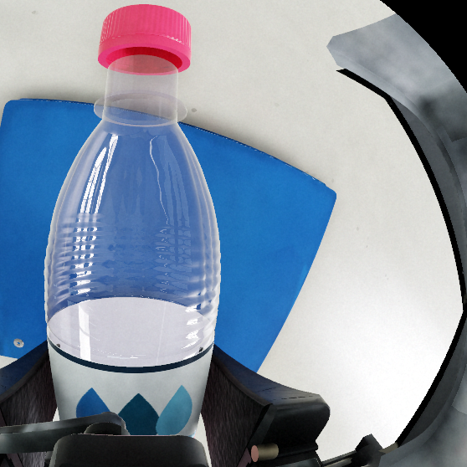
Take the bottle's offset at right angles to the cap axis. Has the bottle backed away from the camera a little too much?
Yes
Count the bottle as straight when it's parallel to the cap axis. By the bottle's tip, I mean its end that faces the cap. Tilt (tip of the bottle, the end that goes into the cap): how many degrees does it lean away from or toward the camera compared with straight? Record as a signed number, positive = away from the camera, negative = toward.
11°
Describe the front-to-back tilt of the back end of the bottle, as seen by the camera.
Leaning toward the camera
